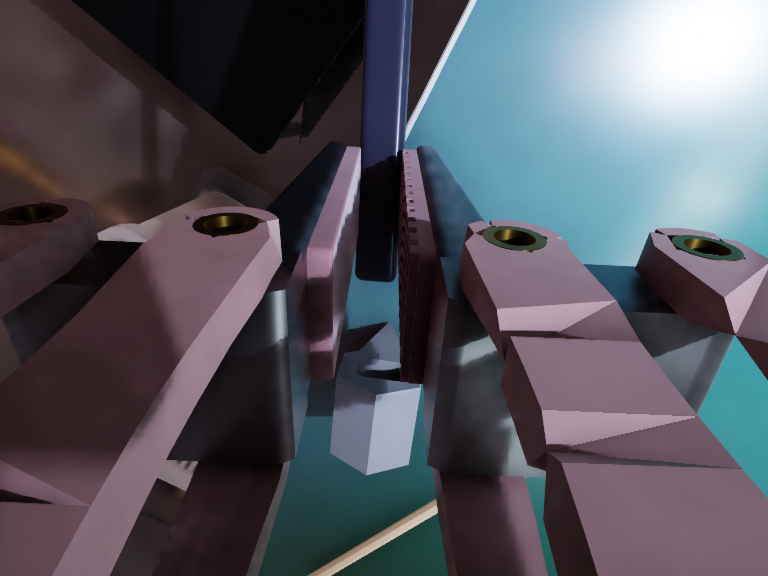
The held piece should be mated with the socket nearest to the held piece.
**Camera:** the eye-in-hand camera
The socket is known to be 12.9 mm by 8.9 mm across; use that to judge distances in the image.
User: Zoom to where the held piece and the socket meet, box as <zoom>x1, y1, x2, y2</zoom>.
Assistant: <zoom>200, 80, 510, 390</zoom>
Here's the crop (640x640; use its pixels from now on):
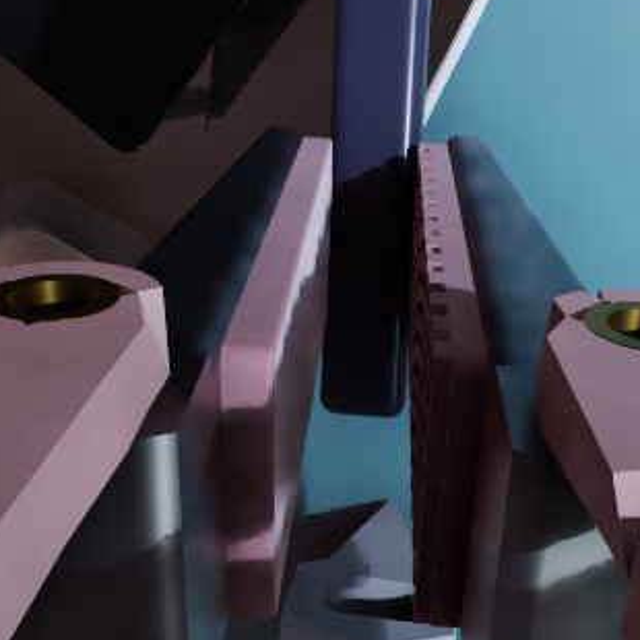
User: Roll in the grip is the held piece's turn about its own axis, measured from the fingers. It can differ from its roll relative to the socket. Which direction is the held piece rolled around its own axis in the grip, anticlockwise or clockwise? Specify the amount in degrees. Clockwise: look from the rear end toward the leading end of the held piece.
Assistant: clockwise, 11°
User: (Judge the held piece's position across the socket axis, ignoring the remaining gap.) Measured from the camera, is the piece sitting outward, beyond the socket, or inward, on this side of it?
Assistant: Outward
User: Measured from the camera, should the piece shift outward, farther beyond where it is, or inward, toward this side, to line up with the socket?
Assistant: Inward
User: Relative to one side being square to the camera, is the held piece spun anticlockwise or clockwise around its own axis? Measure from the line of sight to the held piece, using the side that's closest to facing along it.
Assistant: clockwise
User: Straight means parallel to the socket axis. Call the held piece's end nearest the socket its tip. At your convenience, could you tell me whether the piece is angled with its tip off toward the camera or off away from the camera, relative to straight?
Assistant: Toward
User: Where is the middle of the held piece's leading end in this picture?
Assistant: (363, 414)
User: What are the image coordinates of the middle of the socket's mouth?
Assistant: (373, 596)
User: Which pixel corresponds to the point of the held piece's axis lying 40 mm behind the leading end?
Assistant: (380, 49)
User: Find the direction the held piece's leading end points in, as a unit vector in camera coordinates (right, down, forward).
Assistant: [-0.05, 0.98, 0.20]
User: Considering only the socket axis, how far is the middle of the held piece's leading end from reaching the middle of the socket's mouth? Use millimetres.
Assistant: 21.6 mm
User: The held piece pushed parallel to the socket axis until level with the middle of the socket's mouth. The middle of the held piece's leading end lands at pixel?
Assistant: (345, 577)
